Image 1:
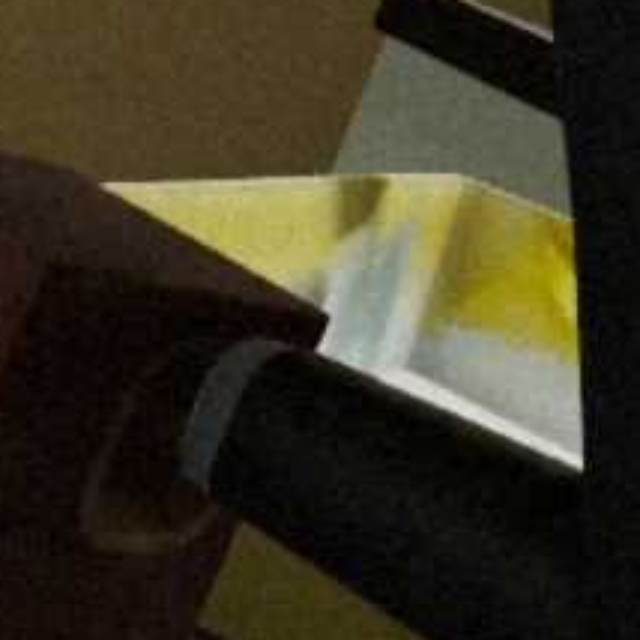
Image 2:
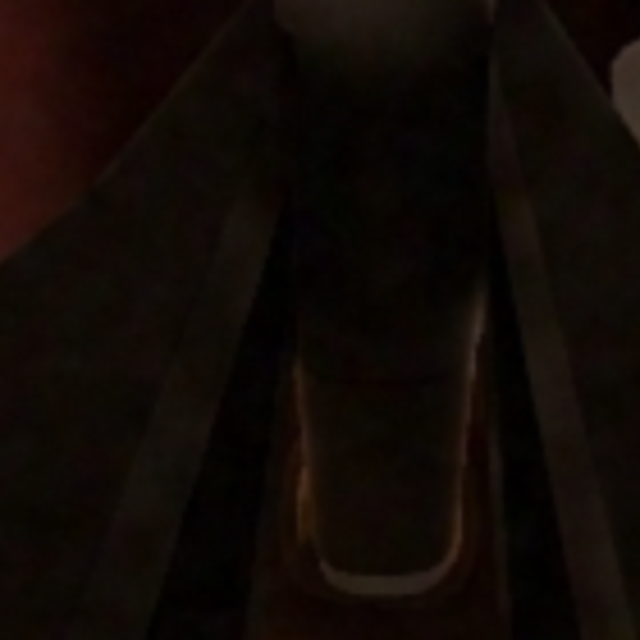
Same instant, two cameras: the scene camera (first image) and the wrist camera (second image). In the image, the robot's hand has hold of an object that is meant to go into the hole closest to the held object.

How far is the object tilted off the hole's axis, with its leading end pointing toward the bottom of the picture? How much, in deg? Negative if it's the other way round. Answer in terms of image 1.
3
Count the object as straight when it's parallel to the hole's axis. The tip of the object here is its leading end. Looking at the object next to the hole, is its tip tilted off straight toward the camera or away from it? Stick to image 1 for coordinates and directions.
Its tip is tilted off toward the camera.
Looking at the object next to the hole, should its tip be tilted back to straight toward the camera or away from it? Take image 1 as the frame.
Its tip should be tilted back away from the camera.
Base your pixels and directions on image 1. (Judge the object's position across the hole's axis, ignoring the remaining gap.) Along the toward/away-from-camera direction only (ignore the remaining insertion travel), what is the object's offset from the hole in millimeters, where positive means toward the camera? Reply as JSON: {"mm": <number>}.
{"mm": 1.6}
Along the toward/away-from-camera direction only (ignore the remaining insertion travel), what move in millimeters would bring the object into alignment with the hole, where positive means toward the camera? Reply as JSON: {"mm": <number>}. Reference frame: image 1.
{"mm": -1.6}
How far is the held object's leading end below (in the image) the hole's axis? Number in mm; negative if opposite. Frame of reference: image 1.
-4.3
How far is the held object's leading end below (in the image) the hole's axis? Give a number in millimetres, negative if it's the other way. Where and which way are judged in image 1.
-4.3
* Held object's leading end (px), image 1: (231, 407)
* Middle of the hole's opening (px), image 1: (179, 447)
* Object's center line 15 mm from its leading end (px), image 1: (406, 502)
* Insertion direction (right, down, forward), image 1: [-0.72, -0.45, 0.53]
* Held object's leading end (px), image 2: (385, 532)
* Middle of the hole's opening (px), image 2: (379, 505)
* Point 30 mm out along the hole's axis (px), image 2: (418, 232)
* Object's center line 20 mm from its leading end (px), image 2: (386, 353)
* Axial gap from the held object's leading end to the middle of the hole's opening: 3.0 mm
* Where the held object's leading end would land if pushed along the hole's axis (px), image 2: (381, 558)
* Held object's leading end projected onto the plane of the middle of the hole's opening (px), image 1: (200, 388)
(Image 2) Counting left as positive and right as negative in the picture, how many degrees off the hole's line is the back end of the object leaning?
5°
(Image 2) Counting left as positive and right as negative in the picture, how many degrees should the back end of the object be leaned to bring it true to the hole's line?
-5°
